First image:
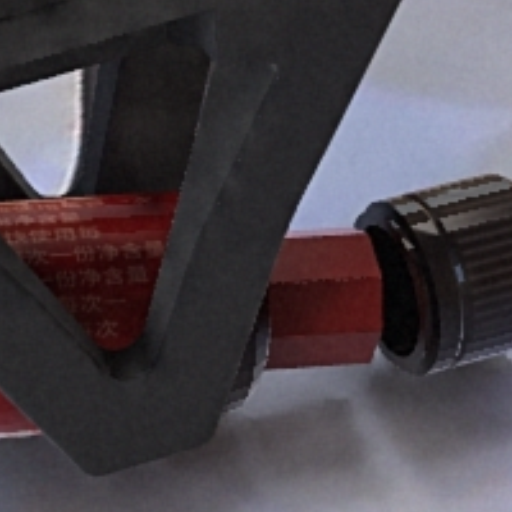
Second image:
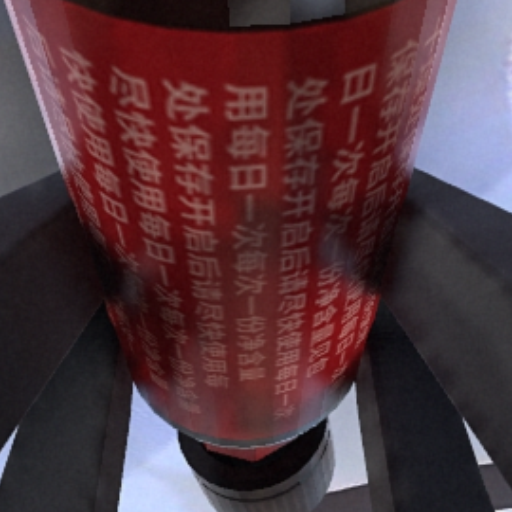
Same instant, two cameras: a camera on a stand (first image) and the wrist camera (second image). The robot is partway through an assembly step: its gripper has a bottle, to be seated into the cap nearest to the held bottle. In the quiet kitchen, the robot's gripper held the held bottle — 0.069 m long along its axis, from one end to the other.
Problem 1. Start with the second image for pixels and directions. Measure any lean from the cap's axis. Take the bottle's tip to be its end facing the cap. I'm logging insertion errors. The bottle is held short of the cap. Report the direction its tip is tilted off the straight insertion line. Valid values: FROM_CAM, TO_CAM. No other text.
FROM_CAM
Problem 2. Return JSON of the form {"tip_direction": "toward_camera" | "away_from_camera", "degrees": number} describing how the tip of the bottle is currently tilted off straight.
{"tip_direction": "away_from_camera", "degrees": 8}
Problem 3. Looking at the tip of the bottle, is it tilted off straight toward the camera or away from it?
Away
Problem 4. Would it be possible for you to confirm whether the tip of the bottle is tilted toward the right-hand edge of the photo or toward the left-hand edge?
It is tilted toward the left-hand edge.
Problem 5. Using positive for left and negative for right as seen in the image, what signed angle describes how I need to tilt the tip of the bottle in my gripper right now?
-7°
